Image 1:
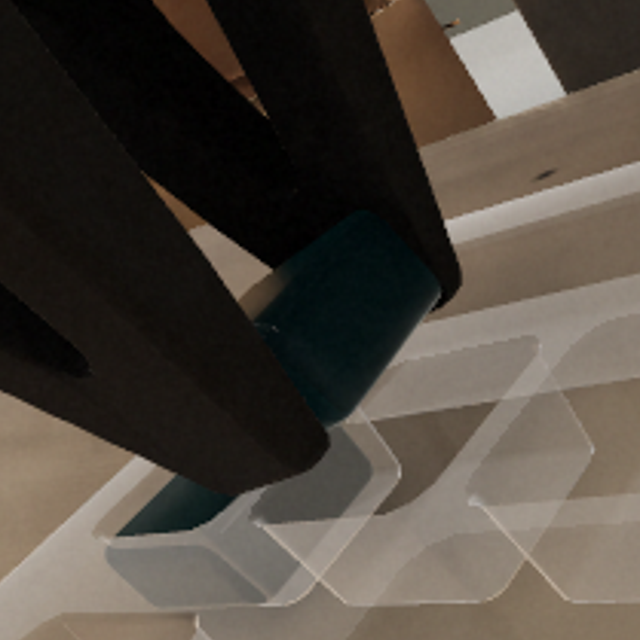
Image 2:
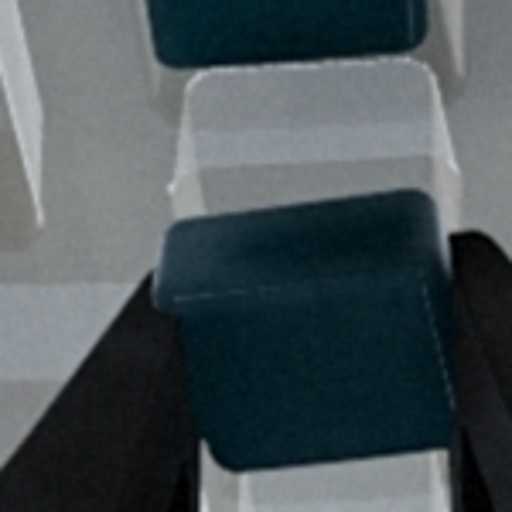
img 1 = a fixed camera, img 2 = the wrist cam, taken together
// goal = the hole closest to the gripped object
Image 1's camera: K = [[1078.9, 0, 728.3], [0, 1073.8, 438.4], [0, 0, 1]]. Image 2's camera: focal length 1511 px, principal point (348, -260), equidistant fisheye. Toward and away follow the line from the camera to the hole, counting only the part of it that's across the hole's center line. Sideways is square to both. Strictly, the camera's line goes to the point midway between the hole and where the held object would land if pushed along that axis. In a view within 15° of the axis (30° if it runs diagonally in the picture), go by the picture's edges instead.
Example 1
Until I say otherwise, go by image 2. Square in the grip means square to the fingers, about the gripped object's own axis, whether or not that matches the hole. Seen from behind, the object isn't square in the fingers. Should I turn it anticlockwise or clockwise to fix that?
clockwise
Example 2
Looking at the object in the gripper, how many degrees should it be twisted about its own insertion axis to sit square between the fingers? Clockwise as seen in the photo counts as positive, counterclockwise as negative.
11°
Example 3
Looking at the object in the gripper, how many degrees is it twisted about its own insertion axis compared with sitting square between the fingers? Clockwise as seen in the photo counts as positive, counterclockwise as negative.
-11°
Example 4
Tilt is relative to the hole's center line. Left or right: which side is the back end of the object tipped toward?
Left
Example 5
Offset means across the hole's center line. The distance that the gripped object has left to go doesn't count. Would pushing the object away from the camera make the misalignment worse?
No
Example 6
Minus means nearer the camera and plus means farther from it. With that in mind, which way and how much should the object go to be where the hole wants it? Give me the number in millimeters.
+3 mm
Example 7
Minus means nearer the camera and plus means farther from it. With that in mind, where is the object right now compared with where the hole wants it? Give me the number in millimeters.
-3 mm
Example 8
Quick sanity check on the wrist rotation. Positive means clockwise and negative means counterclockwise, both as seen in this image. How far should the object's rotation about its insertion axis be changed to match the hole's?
9°
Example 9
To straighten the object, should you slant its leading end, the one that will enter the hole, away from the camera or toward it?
toward
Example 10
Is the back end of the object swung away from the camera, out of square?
No
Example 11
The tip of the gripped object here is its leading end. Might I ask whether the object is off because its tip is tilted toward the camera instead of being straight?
No
